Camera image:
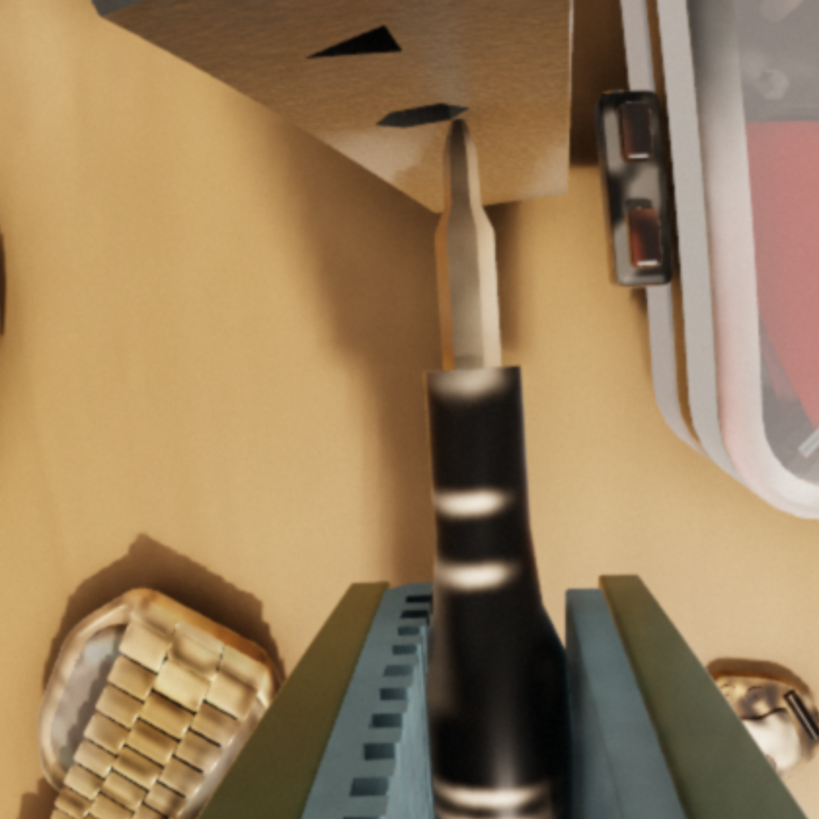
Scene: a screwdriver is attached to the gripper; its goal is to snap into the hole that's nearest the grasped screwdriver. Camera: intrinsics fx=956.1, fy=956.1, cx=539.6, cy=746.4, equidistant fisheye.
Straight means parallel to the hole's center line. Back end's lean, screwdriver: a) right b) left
b
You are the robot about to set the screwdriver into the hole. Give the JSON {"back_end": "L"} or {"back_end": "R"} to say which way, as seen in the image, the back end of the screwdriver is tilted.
{"back_end": "L"}
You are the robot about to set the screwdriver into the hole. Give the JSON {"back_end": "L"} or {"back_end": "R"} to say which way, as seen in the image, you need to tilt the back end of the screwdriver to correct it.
{"back_end": "R"}
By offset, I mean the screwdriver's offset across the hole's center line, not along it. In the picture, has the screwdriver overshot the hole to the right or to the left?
It has overshot to the right.
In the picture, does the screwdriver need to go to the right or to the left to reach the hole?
It needs to go to the left.
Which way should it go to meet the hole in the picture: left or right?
Left
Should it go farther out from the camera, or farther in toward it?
Farther in toward the camera, 2.2 mm.
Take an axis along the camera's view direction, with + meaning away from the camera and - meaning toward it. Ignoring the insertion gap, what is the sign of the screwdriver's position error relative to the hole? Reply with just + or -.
+
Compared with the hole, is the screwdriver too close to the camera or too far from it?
Too far
